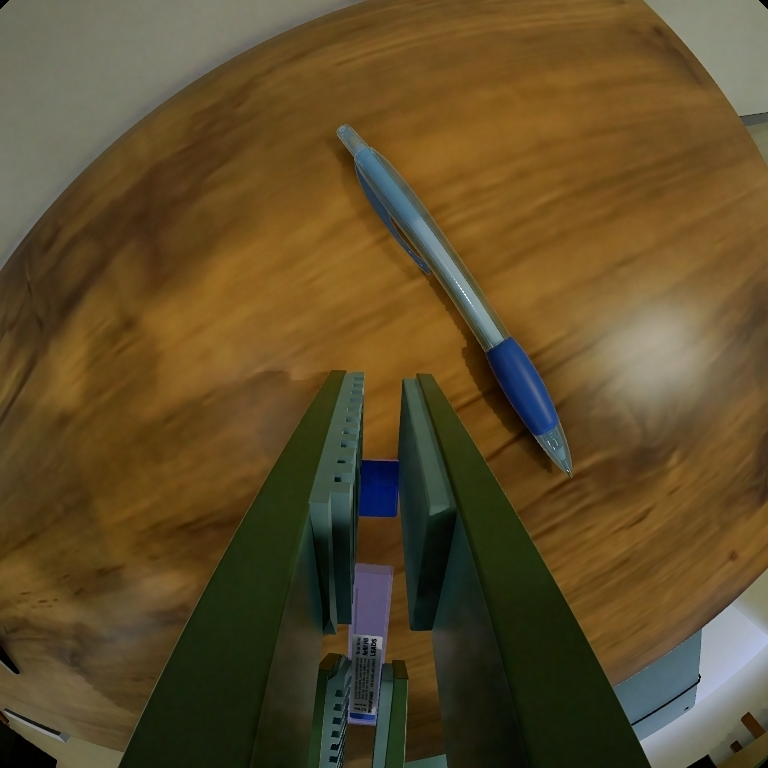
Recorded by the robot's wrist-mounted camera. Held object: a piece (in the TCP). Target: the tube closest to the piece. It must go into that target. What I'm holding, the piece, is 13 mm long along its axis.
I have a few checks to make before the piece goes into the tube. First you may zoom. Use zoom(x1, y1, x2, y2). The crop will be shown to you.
zoom(260, 450, 480, 670)
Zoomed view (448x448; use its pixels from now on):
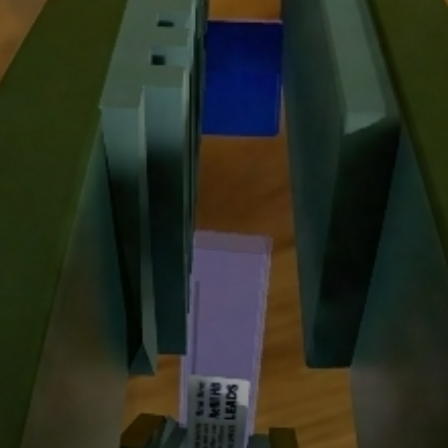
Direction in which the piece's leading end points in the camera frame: [-0.04, 0.99, -0.12]
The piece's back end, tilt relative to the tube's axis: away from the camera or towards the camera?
Away
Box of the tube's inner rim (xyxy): [188, 230, 267, 253]
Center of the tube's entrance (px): (228, 242)
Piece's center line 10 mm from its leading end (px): (240, 44)
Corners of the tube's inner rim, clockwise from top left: (192, 230), (267, 237), (266, 253), (188, 246)
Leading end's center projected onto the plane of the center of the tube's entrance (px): (228, 260)
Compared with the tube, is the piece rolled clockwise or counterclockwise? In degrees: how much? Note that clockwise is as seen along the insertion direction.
Counterclockwise, 6 degrees
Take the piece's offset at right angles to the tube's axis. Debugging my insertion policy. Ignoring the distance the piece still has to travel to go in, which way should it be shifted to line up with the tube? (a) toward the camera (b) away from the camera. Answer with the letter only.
b
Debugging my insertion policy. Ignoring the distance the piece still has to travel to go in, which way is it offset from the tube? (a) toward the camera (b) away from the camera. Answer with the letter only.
a
